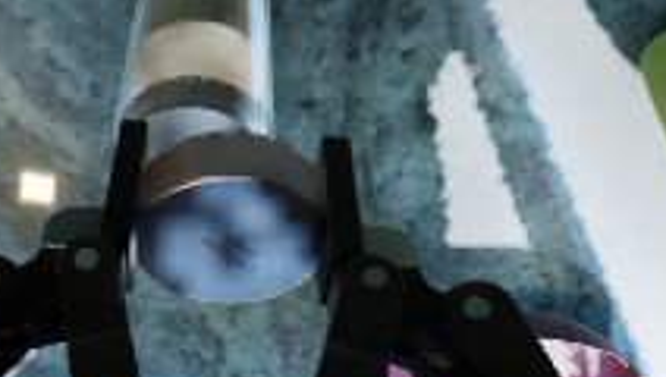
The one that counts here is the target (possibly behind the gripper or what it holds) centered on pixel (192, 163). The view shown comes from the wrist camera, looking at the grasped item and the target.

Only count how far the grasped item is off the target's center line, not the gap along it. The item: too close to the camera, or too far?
Too close
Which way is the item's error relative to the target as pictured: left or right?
Right
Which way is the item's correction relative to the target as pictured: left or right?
Left
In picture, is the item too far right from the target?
Yes
